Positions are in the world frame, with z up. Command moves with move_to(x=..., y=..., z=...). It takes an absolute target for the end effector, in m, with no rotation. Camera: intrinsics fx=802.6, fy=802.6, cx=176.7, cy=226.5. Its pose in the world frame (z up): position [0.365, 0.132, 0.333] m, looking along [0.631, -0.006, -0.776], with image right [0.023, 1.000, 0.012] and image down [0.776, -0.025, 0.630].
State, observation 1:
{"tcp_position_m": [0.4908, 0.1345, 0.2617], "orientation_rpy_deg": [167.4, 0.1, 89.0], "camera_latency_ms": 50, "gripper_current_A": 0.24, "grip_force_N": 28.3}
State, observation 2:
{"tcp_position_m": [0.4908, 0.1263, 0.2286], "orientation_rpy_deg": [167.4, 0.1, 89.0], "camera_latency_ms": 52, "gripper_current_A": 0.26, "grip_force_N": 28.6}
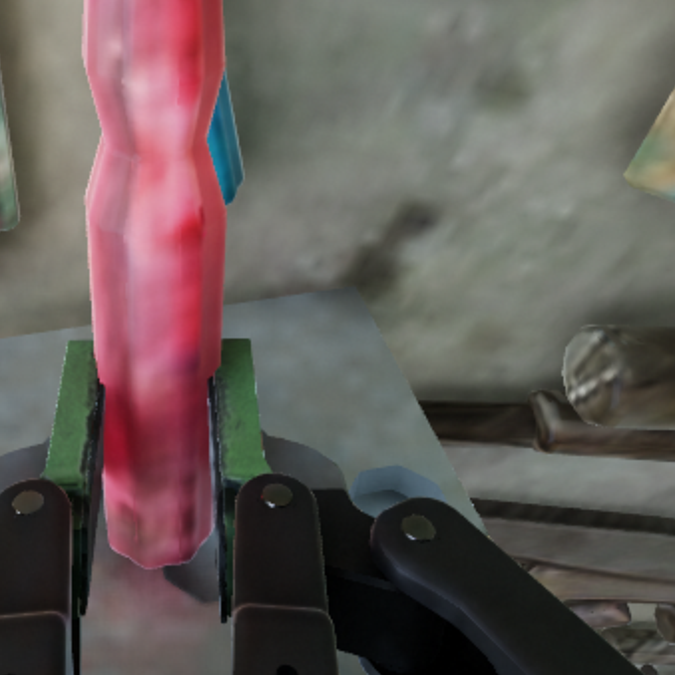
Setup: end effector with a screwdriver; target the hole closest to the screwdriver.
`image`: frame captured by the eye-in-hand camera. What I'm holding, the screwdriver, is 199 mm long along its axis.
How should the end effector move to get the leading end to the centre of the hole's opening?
move_to(x=0.4987, y=0.1380, z=0.2289)
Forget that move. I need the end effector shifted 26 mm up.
move_to(x=0.4908, y=0.1263, z=0.2546)
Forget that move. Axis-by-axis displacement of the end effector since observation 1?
[0.0000, -0.0082, -0.0331]
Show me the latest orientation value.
[167.4, 0.1, 89.0]
